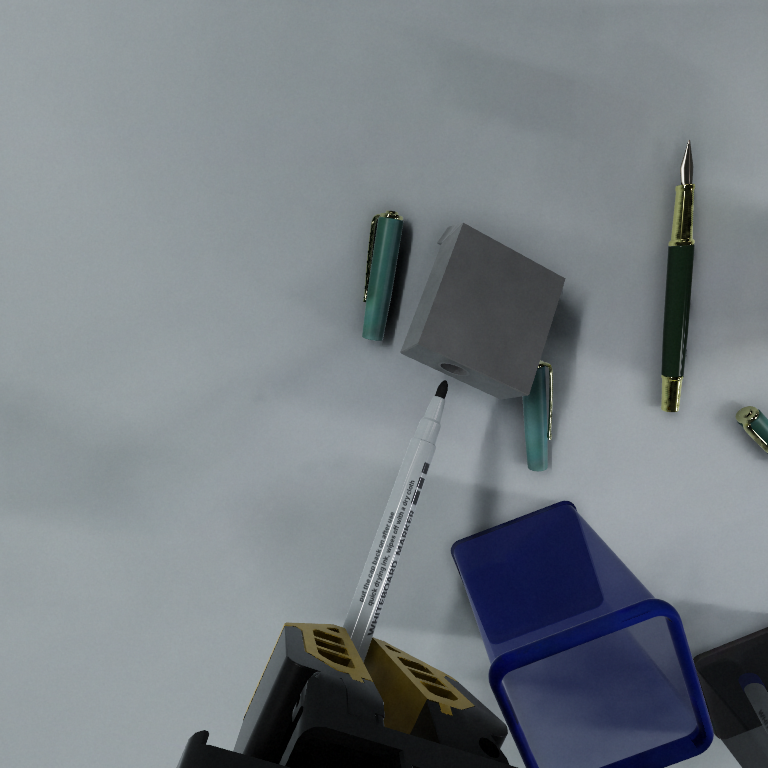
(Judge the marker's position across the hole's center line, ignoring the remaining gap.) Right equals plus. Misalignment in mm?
-1.7 mm
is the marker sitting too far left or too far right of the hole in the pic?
too far left
